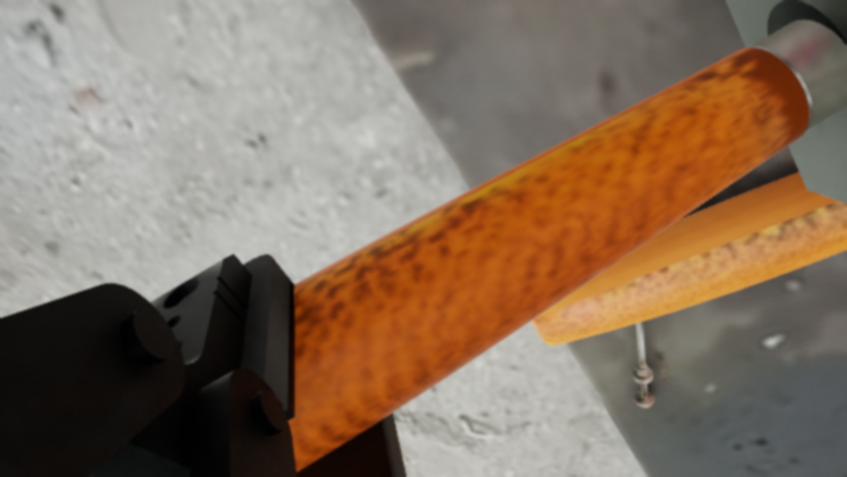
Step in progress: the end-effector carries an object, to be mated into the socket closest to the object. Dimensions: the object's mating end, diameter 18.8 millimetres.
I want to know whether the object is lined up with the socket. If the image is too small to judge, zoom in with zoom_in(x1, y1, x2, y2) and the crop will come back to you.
zoom_in(417, 0, 847, 430)
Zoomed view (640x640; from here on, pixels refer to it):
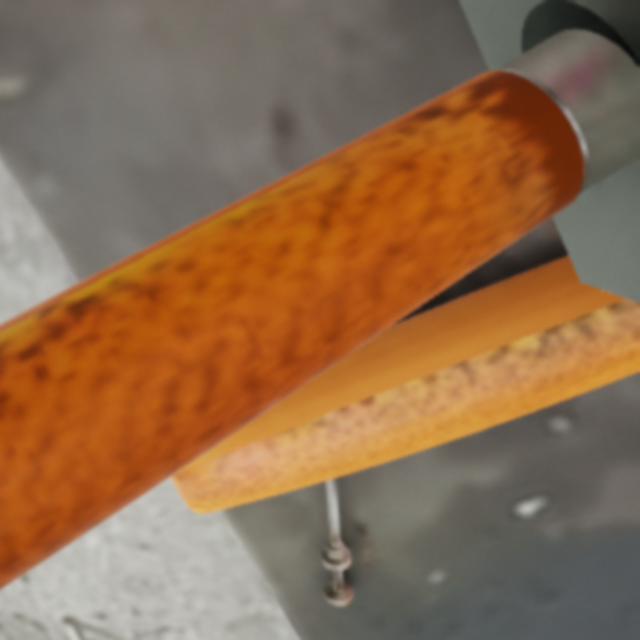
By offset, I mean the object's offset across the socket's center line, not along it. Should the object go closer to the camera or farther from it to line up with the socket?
Farther
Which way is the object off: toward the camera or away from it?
Toward the camera, 13.2 mm.
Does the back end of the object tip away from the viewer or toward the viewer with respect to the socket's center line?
Toward
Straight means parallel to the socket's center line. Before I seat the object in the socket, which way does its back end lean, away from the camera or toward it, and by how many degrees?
Toward the camera, by 5 degrees.
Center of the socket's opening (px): (584, 82)
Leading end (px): (607, 90)
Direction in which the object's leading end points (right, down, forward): [0.86, -0.51, -0.04]
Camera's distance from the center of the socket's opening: 14.5 cm
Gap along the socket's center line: 5.4 mm
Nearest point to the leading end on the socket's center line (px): (546, 105)
